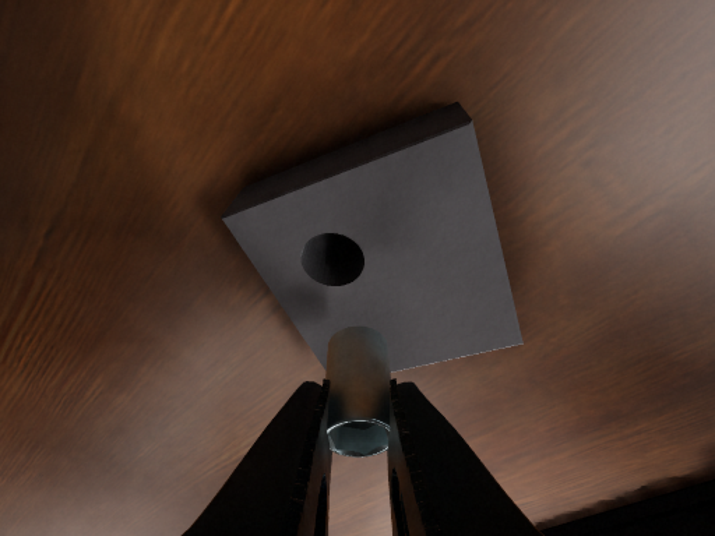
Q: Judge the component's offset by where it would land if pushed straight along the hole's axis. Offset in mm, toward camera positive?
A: -9.1 mm
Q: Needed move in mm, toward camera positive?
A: 9.1 mm
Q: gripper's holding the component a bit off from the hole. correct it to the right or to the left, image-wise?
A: to the left
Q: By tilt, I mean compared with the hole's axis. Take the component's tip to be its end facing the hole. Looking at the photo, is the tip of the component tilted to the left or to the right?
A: To the left.
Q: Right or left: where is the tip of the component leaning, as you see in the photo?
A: left
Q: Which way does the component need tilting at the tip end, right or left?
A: Right
